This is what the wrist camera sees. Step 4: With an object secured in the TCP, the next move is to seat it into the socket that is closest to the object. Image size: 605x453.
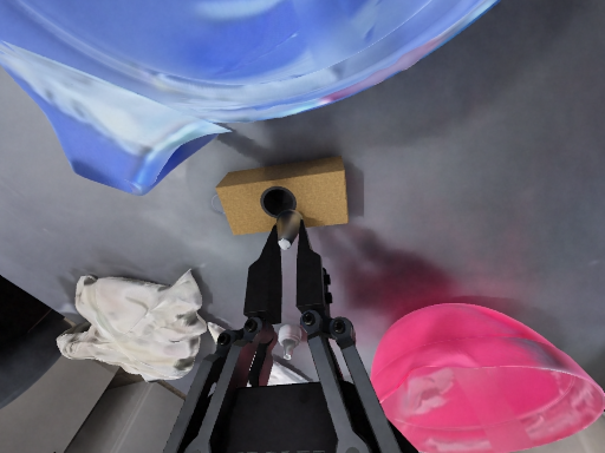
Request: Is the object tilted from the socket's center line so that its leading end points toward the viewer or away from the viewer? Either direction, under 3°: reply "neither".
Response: Away
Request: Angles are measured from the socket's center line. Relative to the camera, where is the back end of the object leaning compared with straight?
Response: Toward the camera
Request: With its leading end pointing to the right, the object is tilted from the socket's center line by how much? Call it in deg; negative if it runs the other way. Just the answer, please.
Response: 2
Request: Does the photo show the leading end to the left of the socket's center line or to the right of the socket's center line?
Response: Right
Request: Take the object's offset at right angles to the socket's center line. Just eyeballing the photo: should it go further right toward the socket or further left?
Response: It should go further left.
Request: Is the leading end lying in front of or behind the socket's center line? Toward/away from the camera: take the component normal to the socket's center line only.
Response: Behind
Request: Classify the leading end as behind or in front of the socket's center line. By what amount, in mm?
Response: Behind, 10.2 mm
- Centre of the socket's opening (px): (278, 202)
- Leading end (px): (290, 221)
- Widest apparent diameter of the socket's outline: 30 px
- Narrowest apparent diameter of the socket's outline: 26 px
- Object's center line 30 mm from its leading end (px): (284, 245)
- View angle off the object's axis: 28°
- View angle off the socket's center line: 29°
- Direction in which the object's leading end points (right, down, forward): [0.07, -0.47, 0.88]
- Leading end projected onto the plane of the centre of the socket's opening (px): (290, 219)
